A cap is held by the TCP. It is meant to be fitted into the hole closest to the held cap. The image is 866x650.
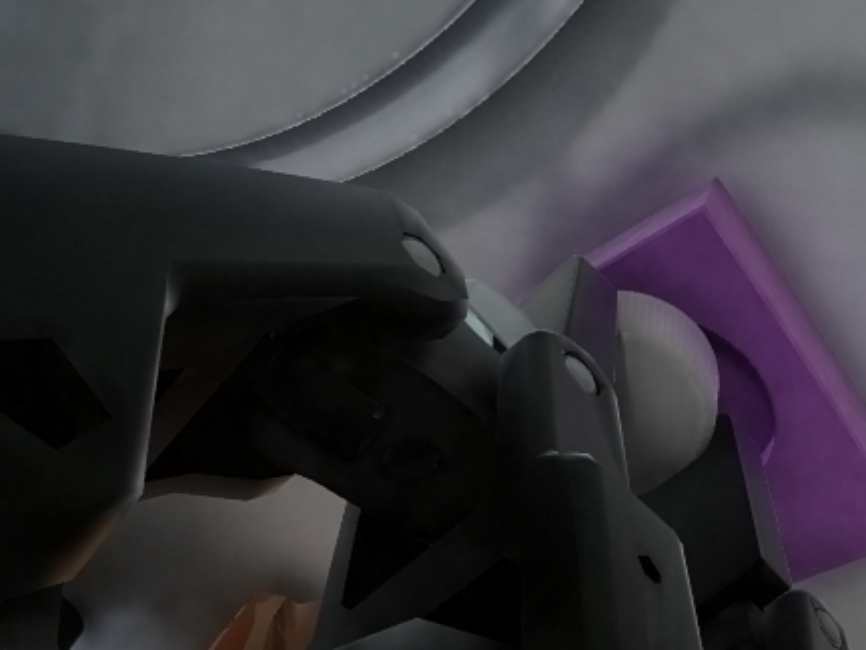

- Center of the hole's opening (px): (662, 417)
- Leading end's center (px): (617, 380)
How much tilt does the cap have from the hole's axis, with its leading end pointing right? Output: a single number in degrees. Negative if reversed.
-11
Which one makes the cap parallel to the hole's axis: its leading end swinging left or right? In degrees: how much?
Right, 11 degrees
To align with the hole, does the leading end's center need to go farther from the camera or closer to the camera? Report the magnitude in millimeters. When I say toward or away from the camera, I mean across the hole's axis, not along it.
Farther, 5.9 mm
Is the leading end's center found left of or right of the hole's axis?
Left
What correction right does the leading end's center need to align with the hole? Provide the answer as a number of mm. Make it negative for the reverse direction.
+8.2
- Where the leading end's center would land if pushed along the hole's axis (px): (625, 364)
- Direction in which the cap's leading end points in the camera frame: [0.11, -0.56, 0.82]
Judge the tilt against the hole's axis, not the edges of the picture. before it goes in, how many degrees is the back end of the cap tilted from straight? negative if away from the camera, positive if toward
+5°
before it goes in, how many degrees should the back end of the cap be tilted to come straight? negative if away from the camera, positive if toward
-5°
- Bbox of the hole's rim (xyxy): [554, 315, 775, 507]
